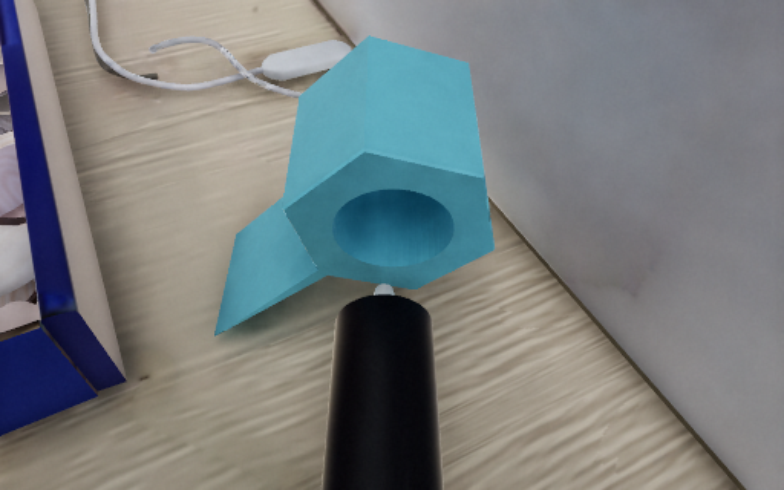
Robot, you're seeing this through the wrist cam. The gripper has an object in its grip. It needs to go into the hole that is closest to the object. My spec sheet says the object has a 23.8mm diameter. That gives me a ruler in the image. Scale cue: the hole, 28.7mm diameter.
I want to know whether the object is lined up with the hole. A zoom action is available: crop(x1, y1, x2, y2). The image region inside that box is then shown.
crop(190, 10, 670, 490)
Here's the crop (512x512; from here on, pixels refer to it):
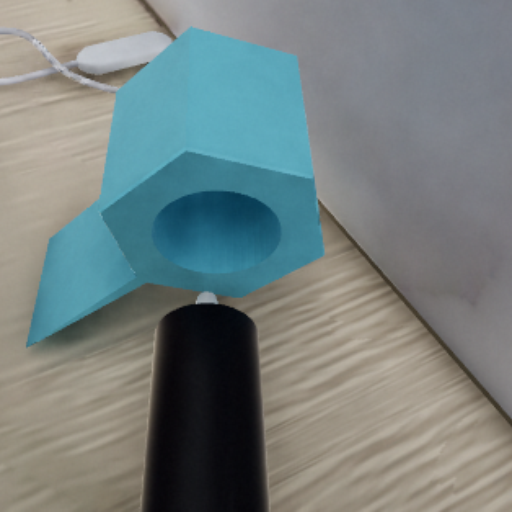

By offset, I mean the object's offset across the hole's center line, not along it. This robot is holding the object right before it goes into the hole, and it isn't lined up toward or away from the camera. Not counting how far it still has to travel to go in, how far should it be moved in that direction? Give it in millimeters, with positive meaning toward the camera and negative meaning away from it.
+20 mm

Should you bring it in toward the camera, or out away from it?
In toward the camera
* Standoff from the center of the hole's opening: 3 mm
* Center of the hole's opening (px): (216, 235)

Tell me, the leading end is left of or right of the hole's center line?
Left

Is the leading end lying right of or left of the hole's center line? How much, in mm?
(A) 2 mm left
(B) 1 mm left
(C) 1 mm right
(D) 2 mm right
A
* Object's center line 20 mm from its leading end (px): (206, 366)
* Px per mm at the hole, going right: 4.5
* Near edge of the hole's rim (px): (217, 190)
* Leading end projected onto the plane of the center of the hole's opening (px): (207, 286)
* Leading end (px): (206, 297)
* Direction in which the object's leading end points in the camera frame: [0.00, -0.70, 0.72]

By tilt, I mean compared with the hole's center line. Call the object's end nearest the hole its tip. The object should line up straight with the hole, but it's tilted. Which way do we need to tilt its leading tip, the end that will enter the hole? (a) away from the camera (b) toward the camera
b
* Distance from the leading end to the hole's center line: 20 mm
